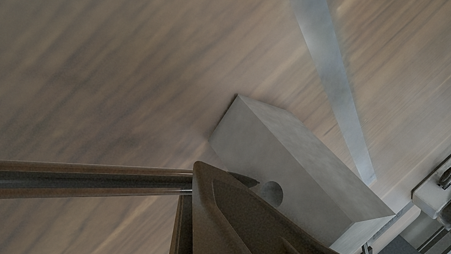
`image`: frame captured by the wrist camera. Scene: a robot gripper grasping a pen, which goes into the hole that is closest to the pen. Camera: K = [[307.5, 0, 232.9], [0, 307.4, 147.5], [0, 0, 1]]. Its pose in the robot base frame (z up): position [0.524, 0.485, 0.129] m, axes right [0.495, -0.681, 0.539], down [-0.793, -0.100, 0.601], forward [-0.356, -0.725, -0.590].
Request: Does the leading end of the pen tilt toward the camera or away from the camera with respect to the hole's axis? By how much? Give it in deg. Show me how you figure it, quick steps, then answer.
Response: Leading end at [259, 182]
50 mm back along its center line: [147, 181]
If it were straight, that would be at [150, 179]
The difference has a component of 2.2 px away from the camera
At about 1.92 px/mm, that's 2.2 / 1.92 = 1.1 mm
Its tail end leans asin(1.1 / 50) = 1° that way, so its leading end points toward the camera
So: Toward, 1°

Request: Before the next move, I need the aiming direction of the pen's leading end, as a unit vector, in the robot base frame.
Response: [0.02, -1.00, 0.01]

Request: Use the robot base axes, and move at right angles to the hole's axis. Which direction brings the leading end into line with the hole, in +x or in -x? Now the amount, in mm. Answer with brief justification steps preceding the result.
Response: Move down in the image ≈ 4.7 mm, along [-0.74, 0.00, 0.67]
Move away from the camera ≈ -5.4 mm, along [-0.67, 0.00, -0.74]
x: 4.7 × -0.74 + -5.4 × -0.67 = 0.1 mm
So: +x, 0.1 mm

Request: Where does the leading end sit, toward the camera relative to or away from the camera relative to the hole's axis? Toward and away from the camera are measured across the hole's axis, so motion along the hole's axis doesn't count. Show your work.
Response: Leading end at [259, 182], hole at [271, 194]
Gap along the axis ≈ 0.8 mm
Pushed straight in, it lands at [260, 182]
Its miss has a component of 11.0 px away from the camera
Scale that way ≈ 2.03 px/mm
Offset = 11.0 / 2.03 = 5.4 mm
So: Away

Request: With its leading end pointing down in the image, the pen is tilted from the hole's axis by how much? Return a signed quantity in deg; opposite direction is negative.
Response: -1
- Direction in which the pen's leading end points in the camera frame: [0.70, 0.09, 0.71]
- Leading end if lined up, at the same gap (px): [270, 195]
